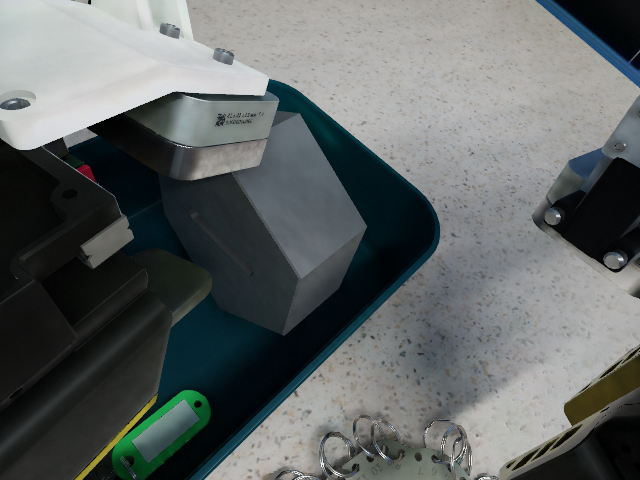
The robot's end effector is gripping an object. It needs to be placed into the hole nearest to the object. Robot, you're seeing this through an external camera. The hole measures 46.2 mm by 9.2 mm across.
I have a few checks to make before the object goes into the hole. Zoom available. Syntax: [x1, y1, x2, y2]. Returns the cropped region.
[80, 130, 280, 330]
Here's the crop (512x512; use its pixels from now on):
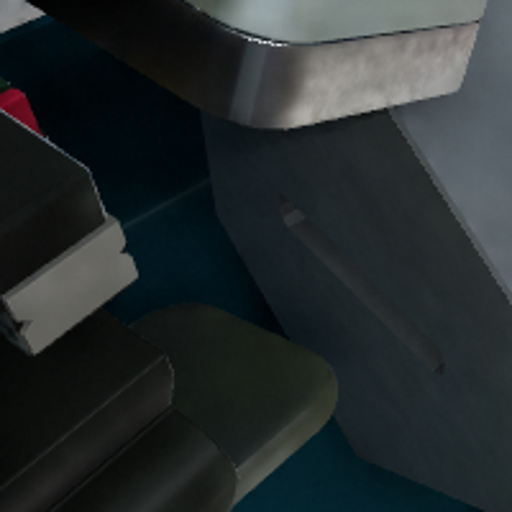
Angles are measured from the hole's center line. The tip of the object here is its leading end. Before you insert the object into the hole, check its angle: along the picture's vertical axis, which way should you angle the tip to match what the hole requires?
Down
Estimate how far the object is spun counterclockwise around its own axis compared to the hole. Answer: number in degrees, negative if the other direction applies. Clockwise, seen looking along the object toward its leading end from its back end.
22
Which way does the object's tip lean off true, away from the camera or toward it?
Away
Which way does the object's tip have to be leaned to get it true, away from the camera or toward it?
Toward
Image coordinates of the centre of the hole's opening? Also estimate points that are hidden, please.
(358, 283)
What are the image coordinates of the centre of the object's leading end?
(269, 337)
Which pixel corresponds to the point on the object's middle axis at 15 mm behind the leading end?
(200, 390)
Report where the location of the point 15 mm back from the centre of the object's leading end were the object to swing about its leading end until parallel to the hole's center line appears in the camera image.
(192, 387)
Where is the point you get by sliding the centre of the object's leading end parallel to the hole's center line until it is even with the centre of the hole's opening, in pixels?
(357, 281)
